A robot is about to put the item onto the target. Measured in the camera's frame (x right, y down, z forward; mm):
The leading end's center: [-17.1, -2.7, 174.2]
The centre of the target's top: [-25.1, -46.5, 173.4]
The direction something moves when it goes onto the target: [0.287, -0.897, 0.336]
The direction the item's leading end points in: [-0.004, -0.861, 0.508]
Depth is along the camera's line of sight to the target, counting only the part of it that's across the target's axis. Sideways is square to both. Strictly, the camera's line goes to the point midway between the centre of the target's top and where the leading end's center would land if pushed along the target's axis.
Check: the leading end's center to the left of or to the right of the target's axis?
right

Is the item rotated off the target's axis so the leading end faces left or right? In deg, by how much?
13° left

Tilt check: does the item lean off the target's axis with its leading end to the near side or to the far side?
far side

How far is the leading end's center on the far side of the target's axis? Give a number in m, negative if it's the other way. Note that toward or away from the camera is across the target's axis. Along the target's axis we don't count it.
0.010
